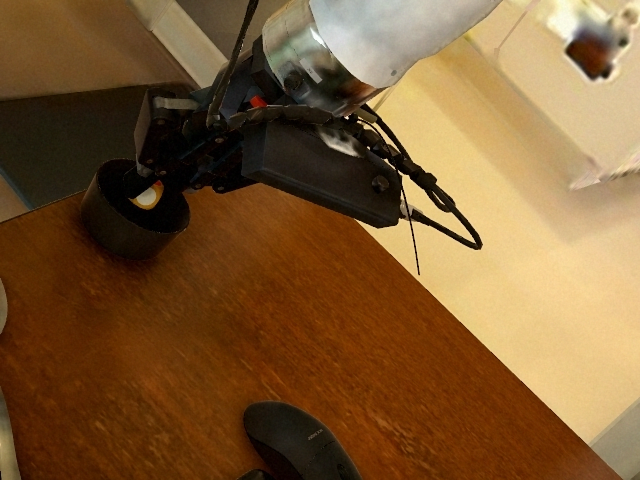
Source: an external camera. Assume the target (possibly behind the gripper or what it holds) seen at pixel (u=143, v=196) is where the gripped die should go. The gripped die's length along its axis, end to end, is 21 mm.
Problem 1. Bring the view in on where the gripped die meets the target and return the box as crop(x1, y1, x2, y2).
crop(30, 100, 230, 300)
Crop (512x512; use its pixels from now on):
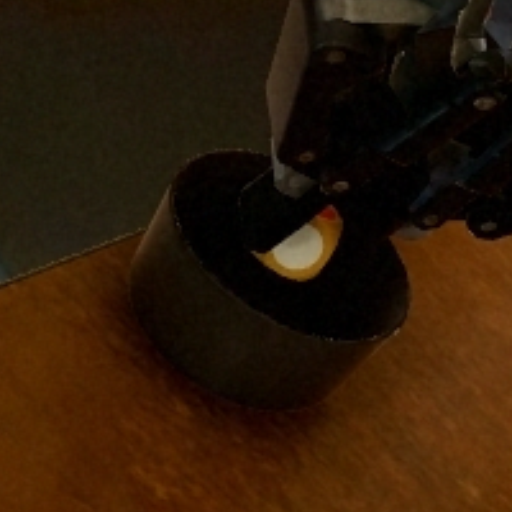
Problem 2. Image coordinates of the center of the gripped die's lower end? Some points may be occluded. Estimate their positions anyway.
(276, 260)
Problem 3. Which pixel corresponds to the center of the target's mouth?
(290, 246)
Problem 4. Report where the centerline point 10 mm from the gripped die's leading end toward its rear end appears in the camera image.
(294, 234)
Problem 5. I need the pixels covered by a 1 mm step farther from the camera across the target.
1.8
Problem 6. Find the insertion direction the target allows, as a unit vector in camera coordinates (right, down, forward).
[-0.56, 0.67, 0.49]
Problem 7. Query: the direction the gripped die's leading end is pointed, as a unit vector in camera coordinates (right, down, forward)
[-0.56, 0.78, 0.27]
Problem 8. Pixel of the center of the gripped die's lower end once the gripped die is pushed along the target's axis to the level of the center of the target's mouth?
(272, 266)
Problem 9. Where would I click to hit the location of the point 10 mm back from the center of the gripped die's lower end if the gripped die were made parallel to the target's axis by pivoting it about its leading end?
(293, 237)
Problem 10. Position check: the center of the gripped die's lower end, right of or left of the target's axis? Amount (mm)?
left, 0.9 mm
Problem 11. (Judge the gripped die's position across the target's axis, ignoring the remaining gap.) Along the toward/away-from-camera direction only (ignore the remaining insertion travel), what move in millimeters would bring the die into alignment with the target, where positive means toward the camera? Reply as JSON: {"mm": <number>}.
{"mm": -15.0}
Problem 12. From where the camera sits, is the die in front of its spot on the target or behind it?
in front
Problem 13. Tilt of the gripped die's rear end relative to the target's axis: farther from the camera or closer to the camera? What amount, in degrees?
farther, 14 deg
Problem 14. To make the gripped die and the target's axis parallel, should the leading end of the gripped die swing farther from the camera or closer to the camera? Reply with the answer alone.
farther
